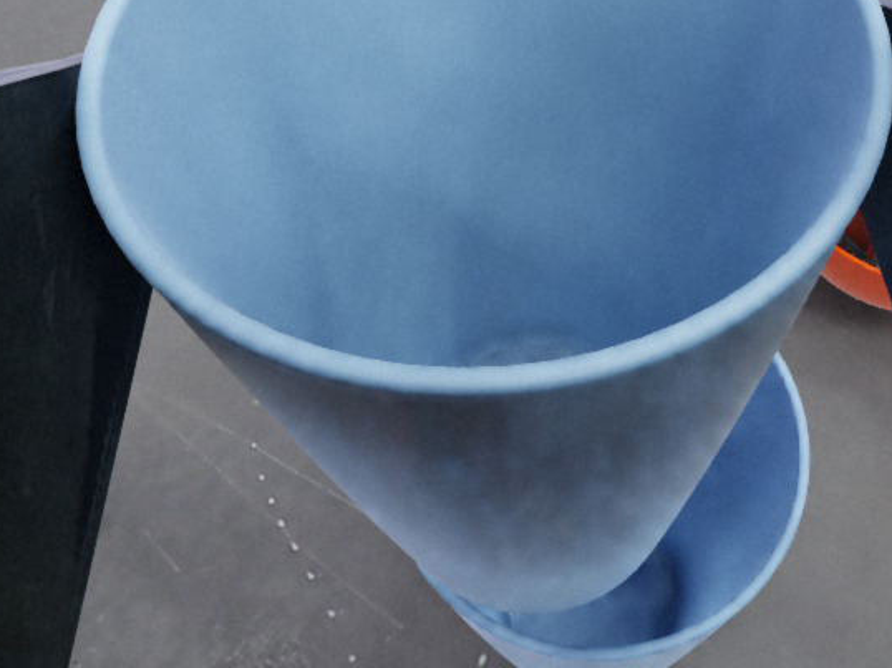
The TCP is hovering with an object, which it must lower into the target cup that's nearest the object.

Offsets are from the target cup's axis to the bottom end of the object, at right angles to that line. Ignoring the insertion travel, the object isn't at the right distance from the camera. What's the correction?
Move it farther from the camera.
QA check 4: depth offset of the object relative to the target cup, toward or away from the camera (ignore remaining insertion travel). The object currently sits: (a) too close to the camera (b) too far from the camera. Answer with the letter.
a
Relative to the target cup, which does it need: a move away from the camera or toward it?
away
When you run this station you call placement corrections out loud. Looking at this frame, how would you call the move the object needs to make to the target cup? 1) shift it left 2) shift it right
2
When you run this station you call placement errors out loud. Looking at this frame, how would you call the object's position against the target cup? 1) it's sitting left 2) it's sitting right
1
